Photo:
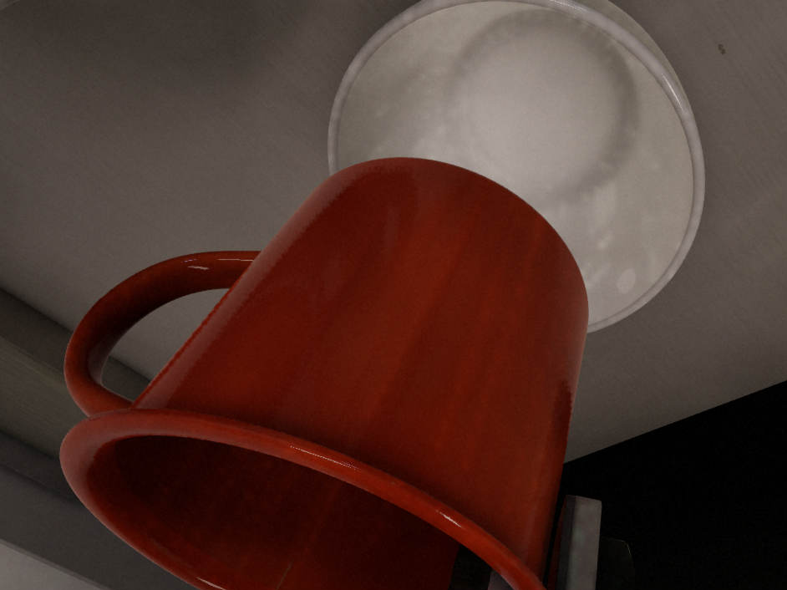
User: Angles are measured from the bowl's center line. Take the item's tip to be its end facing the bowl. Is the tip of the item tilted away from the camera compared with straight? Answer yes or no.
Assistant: no

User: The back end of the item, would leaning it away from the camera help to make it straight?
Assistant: No

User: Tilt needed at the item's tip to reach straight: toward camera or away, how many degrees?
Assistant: Away, 2°

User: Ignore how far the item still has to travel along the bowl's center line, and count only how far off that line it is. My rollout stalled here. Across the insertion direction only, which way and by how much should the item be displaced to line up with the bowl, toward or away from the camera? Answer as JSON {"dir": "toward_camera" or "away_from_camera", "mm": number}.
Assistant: {"dir": "away_from_camera", "mm": 14.3}

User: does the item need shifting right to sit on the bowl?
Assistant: yes
